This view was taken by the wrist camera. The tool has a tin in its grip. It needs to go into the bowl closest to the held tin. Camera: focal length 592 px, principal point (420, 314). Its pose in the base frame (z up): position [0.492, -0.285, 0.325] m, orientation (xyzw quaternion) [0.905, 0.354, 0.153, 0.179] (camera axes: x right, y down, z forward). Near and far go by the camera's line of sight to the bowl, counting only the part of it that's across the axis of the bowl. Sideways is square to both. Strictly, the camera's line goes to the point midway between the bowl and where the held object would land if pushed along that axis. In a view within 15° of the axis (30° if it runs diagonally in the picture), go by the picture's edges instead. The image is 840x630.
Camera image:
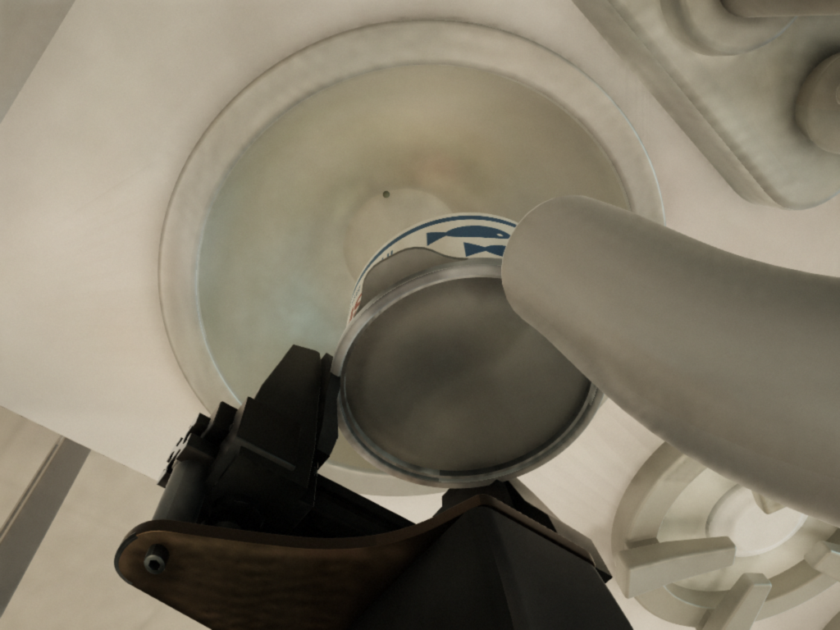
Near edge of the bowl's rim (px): (331, 84)
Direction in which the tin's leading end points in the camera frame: [-0.01, -0.53, 0.85]
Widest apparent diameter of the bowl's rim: 447 px
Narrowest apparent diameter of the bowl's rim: 404 px

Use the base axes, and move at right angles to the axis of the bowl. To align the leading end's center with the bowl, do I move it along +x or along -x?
+x
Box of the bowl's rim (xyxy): [195, 65, 636, 475]

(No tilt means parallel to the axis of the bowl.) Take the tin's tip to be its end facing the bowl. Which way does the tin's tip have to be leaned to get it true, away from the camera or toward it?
Away
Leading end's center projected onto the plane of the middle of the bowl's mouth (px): (441, 280)

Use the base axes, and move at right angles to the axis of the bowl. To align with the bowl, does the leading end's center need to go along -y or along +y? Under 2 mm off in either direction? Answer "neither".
-y

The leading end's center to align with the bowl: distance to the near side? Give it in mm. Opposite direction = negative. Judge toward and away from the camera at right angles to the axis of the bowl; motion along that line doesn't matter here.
-5.1

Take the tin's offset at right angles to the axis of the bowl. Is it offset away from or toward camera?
Toward
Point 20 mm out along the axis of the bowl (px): (438, 331)
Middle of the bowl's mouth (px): (427, 302)
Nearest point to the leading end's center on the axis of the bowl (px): (442, 340)

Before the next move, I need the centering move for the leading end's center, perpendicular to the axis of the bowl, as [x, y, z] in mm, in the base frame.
[2.0, -8.3, 0.0]

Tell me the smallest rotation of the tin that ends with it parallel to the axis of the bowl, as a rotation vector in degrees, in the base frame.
[-10, 1, 0]
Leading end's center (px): (458, 316)

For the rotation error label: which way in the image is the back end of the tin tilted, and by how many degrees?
Left, 10°

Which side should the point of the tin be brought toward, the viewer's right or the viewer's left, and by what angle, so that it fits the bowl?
The viewer's left, 10°
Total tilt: 10°
